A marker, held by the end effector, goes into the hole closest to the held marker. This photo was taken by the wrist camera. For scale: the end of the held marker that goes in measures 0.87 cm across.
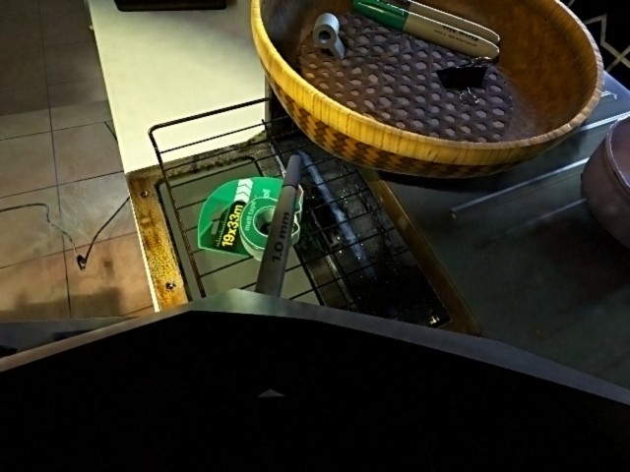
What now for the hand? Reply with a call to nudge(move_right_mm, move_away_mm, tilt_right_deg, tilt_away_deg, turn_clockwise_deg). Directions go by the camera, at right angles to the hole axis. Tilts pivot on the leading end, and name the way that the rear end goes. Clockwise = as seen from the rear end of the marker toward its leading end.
nudge(-0.5, -0.3, -1, 1, 0)
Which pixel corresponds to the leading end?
[296, 158]
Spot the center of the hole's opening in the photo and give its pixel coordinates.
[324, 36]
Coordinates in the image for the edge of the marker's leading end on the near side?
[297, 154]
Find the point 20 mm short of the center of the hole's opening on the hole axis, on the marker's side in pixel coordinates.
[321, 51]
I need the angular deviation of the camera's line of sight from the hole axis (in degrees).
30
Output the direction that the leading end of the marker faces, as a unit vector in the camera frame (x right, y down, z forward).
[0.12, -0.85, 0.50]
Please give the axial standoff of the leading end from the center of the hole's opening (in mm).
132
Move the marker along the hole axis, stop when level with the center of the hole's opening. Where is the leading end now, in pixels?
[325, 37]
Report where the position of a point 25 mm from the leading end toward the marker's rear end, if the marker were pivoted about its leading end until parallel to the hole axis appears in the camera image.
[288, 190]
